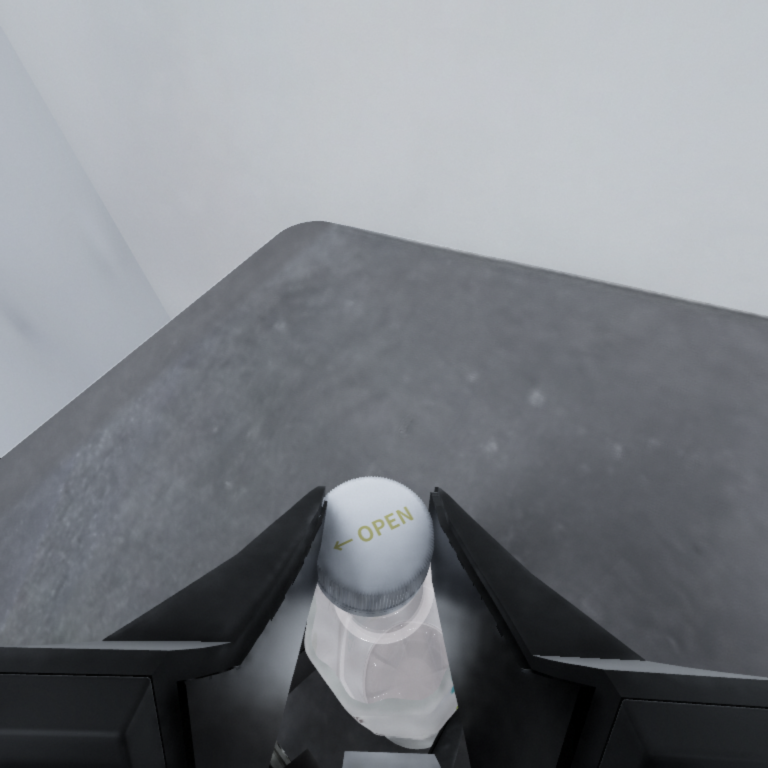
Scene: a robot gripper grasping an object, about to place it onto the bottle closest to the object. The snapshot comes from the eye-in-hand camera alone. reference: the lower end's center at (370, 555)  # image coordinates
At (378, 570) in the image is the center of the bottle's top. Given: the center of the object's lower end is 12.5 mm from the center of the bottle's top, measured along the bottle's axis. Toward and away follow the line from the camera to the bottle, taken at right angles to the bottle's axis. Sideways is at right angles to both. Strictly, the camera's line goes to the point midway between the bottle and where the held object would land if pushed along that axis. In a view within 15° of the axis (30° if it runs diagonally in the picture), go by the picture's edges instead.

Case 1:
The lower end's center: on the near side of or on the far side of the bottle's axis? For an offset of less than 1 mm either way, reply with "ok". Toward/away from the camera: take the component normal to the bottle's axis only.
ok

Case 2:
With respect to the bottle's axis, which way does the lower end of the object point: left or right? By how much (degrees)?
left, 10 degrees

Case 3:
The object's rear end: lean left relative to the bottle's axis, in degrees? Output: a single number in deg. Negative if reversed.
-10

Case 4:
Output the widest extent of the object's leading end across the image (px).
116 px

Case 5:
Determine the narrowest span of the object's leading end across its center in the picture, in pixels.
113 px

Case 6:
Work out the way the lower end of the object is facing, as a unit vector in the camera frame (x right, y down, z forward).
[-0.06, 0.69, 0.72]

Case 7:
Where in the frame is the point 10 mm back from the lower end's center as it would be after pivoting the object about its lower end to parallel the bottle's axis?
(365, 540)

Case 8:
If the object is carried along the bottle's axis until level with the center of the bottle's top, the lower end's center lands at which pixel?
(376, 571)
